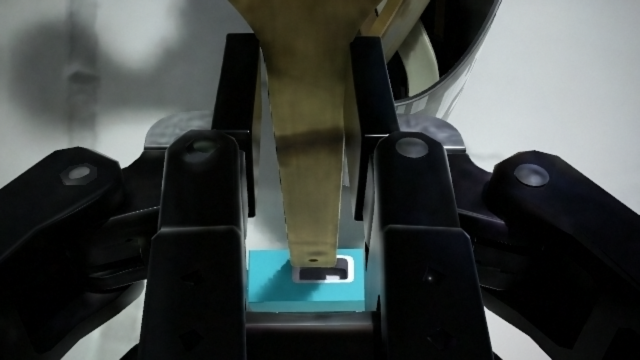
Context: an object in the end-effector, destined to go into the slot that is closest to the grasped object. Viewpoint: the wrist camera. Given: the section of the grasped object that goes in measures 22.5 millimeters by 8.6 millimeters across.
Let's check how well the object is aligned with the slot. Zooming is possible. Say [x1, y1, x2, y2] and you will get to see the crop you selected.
[230, 200, 360, 330]
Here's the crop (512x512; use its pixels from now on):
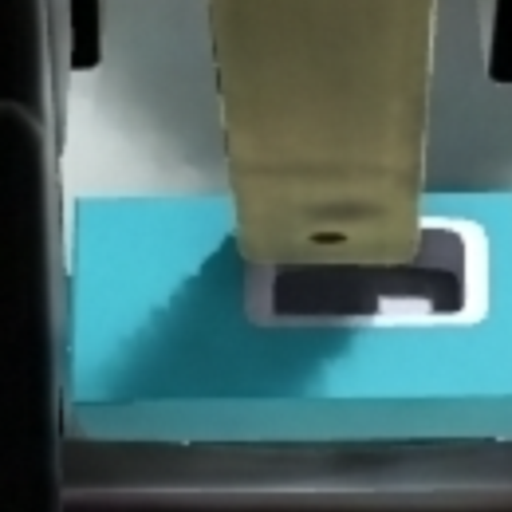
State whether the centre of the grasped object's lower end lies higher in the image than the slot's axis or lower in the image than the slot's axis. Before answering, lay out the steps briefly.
Bottom at x=328, y=236, slot at x=365, y=270
Gap along the axis ≈ 2.5 mm
Pushed straight in, it lands at x=329, y=240
Its miss has a component of 29.5 px up in the image
Scale that way ≈ 7.68 px/mm
Offset = 29.5 / 7.68 = 3.8 mm
Answer: Higher
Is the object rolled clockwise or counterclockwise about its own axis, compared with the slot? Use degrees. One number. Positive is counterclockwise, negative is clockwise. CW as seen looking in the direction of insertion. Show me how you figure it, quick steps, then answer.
Across its bottom, its midline runs from x=252, y=235 to x=405, y=236
Matched to the slot, that would run from x=252, y=236 to x=405, y=235
So it's rolled about 1° clockwise
Answer: -1
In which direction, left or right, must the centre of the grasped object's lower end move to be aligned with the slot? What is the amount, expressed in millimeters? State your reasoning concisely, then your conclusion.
Bottom at x=328, y=236, slot at x=365, y=270
Gap along the axis ≈ 2.5 mm
Pushed straight in, it lands at x=329, y=240
Its miss has a component of 36.7 px left
Scale that way ≈ 7.84 px/mm
Offset = 36.7 / 7.84 = 4.7 mm
Answer: 4.7 mm right
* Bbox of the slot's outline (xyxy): [266, 226, 466, 316]
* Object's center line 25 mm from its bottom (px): x=327, y=180
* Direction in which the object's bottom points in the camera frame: [0.00, 0.38, 0.93]
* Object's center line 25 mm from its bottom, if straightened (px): x=325, y=183
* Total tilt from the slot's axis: 1°
